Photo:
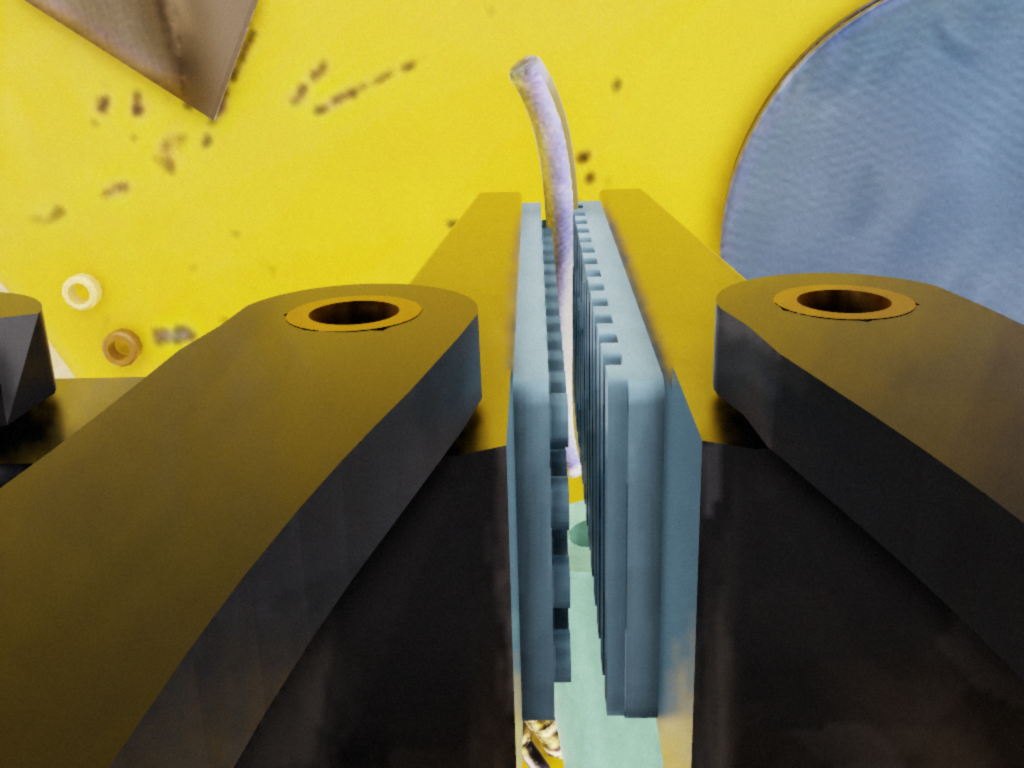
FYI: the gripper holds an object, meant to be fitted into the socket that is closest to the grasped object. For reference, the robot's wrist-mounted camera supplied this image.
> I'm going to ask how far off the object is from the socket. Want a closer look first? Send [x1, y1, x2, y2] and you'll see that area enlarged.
[400, 300, 780, 680]
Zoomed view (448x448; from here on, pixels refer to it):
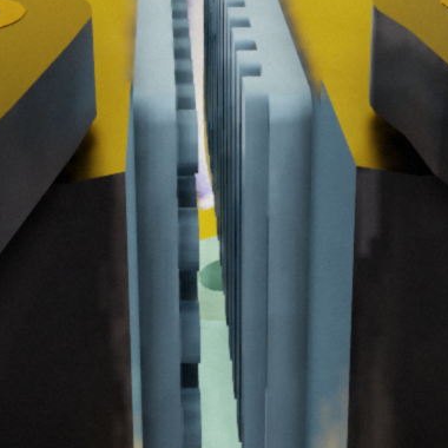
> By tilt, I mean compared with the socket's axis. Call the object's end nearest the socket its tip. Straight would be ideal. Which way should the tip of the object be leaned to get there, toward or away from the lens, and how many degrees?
Toward the lens, 26°
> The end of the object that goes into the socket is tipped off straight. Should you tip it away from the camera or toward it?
toward
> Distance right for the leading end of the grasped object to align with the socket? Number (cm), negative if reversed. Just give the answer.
0.25
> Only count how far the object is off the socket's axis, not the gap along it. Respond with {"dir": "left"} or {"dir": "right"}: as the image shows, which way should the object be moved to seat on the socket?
{"dir": "right"}
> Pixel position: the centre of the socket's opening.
[238, 272]
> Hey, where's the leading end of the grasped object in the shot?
[204, 201]
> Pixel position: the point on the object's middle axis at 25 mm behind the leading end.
[193, 32]
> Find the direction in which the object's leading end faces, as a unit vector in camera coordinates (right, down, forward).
[0.08, 0.70, 0.71]
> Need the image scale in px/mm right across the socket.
9.0
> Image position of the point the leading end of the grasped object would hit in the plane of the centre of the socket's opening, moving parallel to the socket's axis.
[216, 276]
